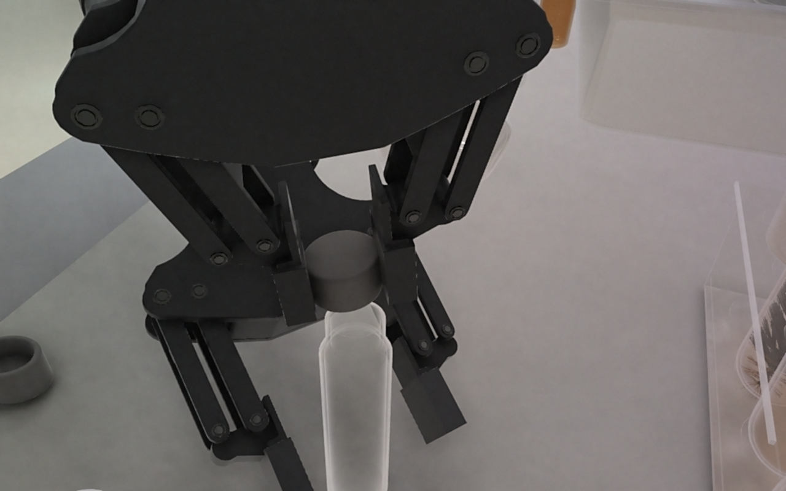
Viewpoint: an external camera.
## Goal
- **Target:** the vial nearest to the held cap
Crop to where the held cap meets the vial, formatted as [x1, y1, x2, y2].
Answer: [280, 210, 430, 360]
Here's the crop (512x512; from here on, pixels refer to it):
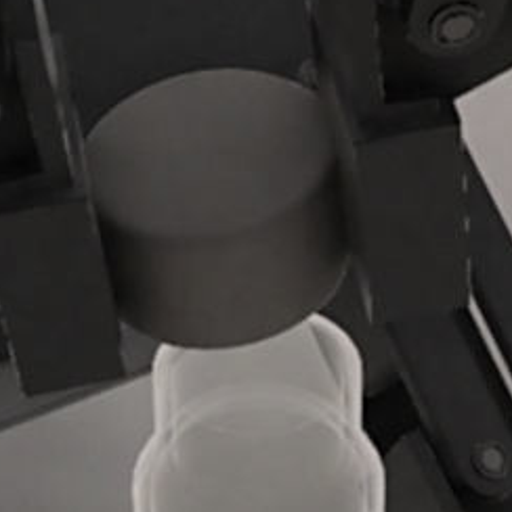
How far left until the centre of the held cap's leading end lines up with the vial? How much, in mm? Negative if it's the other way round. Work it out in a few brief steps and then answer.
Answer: Lower end at (226, 261), vial at (258, 355)
Gap along the axis ≈ 3.0 mm
Pushed straight on, it lands at (226, 289)
Its miss has a component of 30.6 px left
Scale that way ≈ 12.6 px/mm
Offset = 30.6 / 12.6 = 2.4 mm
So: -2.4
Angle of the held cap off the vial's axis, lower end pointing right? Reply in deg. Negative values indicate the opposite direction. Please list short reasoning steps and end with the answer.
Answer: Lower end at (226, 261)
10 mm back along its center line: (210, 169)
If it were straight, that would be at (224, 162)
The difference has a component of 14.5 px left
At about 12.99 px/mm, that's 14.5 / 12.99 = 1.1 mm
Its tail end leans asin(1.1 / 10) = 6° that way, so its lower end points right
So: 6
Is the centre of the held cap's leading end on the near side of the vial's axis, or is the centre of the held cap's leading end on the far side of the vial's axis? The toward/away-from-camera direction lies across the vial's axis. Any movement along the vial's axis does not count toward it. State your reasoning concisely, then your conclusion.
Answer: Lower end at (226, 261), vial at (258, 355)
Gap along the axis ≈ 3.0 mm
Pushed straight on, it lands at (226, 289)
Its miss has a component of 66.0 px to the far side
Scale that way ≈ 8.32 px/mm
Offset = 66.0 / 8.32 = 7.9 mm
So: Far side
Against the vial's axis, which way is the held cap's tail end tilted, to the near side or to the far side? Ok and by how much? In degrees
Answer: 4° to the near side
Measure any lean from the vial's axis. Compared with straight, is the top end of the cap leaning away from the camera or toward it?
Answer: Toward
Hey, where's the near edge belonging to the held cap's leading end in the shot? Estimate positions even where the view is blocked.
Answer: (227, 354)
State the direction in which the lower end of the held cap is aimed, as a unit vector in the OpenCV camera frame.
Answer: [0.08, 0.75, 0.65]
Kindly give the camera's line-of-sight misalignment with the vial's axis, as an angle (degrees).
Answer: 48
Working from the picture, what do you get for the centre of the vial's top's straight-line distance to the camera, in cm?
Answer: 16.7 cm
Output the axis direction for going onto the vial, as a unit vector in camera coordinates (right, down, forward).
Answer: [-0.03, 0.81, 0.59]
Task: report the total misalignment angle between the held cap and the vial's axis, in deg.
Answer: 8
